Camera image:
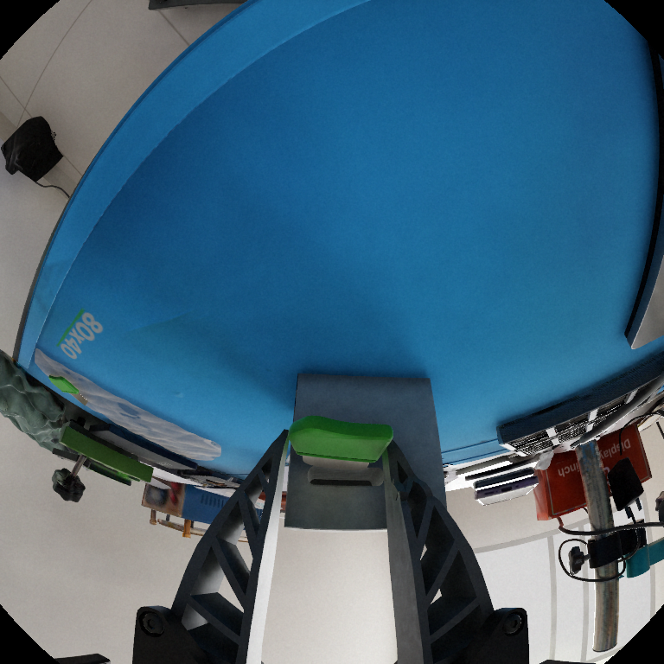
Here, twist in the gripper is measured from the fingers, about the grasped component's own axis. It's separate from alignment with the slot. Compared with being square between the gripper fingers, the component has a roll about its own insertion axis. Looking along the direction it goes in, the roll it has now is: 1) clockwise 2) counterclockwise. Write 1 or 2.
1
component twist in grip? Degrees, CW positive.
+5°
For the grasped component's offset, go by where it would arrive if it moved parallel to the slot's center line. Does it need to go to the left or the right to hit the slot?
right
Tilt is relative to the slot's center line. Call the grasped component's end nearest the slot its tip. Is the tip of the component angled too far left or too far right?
Too far right
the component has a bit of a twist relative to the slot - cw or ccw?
cw
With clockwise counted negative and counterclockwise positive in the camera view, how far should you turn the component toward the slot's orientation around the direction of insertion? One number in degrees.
+5°
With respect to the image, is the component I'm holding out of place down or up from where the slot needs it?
up
